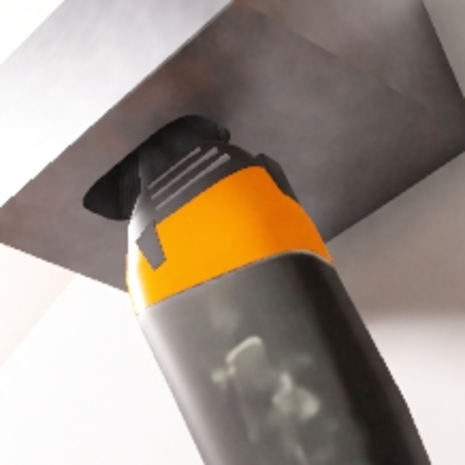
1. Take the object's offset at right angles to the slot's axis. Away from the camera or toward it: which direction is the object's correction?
Away from the camera.

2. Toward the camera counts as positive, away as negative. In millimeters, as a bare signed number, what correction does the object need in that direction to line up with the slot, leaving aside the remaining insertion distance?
-6.7

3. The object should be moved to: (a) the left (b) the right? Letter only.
a

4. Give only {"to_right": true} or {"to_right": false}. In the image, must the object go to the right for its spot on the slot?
{"to_right": false}

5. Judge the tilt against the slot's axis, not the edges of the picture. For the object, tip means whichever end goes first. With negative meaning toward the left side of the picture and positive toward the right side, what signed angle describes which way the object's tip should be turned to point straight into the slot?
+12°

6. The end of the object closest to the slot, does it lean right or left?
It leans left.

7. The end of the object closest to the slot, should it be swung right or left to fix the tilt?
It should be swung right.

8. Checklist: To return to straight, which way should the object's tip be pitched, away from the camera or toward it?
The tip should be pitched 2° toward the camera.

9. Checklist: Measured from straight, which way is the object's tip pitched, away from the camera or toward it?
The tip is pitched 2° away from the camera.

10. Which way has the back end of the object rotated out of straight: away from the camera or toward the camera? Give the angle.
Toward the camera, 2°

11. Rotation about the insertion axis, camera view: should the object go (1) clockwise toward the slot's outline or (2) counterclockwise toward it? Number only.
2

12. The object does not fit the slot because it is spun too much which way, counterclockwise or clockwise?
clockwise
